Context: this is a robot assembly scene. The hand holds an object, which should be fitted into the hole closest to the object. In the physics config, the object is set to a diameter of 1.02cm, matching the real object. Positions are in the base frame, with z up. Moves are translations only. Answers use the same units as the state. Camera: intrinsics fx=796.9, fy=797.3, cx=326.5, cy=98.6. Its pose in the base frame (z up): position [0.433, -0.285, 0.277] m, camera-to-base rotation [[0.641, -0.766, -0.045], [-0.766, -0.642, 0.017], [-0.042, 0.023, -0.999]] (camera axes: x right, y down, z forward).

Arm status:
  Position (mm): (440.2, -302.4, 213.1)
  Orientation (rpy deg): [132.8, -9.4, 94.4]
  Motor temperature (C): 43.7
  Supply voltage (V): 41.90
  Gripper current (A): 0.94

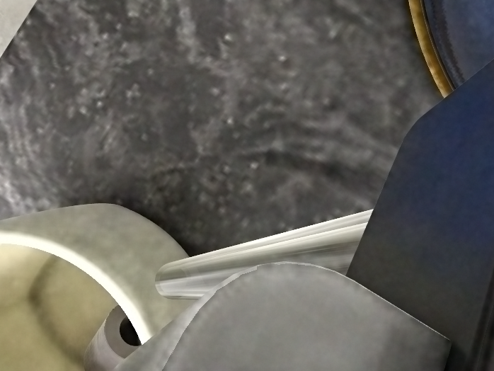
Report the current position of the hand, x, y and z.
(440.2, -302.4, 213.1)
